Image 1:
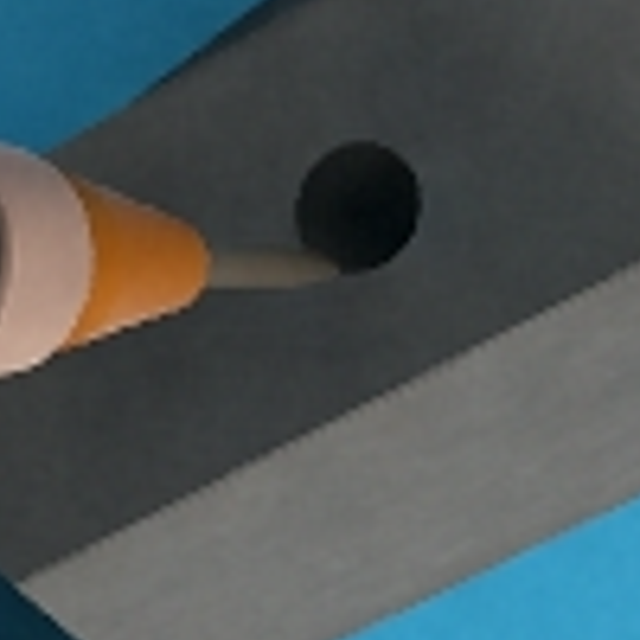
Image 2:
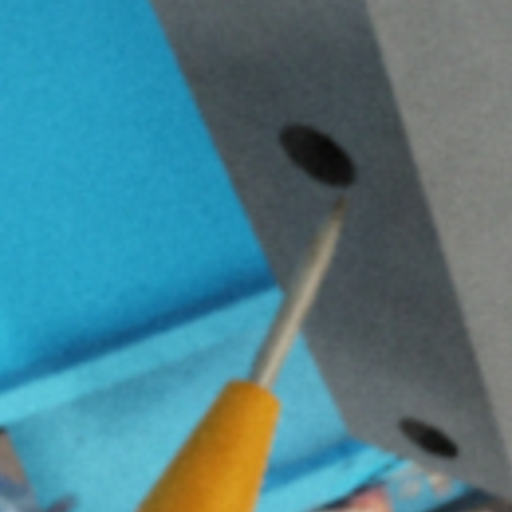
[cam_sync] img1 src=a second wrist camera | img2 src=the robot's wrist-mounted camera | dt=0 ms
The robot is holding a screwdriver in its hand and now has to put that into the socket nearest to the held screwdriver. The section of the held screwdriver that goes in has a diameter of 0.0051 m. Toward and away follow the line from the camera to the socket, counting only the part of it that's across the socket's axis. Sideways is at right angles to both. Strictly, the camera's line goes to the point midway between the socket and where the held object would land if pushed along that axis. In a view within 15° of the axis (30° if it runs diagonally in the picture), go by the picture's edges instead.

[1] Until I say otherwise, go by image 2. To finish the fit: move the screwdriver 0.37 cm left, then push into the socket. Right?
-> Not yet. Swing the screwdriver's rear end 10° left, pivoting on its leading end. Then make that move, and slide it straight in.
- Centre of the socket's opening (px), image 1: (357, 207)
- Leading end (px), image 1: (333, 267)
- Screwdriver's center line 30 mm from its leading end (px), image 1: (43, 260)
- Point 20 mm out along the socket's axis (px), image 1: (196, 126)
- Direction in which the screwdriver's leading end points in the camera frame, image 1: [0.58, 0.05, 0.82]
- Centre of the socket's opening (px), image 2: (317, 156)
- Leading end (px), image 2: (343, 197)
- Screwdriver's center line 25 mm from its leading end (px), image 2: (217, 472)
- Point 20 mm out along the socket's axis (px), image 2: (177, 342)
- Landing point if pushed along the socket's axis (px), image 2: (354, 182)
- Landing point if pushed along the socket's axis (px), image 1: (346, 273)
